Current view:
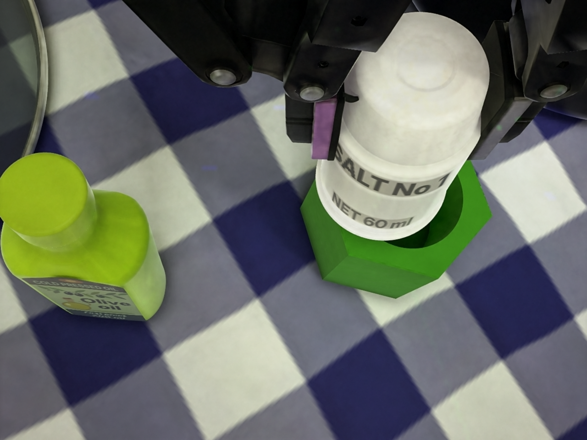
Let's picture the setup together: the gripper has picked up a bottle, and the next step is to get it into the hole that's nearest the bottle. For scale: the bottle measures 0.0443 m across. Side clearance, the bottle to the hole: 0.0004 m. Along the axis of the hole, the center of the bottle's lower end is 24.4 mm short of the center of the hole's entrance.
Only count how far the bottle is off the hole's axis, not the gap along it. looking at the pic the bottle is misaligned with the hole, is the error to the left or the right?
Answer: to the left
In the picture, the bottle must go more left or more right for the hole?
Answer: More right
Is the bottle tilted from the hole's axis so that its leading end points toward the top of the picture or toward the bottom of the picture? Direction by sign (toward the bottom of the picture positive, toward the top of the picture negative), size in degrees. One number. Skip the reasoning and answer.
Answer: 2
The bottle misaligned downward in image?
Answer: Yes
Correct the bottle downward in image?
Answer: No
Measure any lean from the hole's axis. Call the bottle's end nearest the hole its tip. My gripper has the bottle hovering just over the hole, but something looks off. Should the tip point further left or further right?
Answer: Further left.
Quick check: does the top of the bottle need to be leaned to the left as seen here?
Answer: No.
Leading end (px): [380, 178]
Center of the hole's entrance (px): [407, 191]
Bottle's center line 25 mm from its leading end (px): [392, 147]
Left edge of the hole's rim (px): [350, 189]
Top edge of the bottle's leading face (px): [377, 119]
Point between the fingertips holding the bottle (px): [394, 132]
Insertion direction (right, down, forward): [-0.14, 0.27, 0.95]
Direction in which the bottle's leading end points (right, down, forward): [0.00, 0.30, 0.95]
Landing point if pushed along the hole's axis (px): [362, 200]
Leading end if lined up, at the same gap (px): [430, 169]
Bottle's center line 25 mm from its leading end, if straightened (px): [404, 149]
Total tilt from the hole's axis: 8 deg
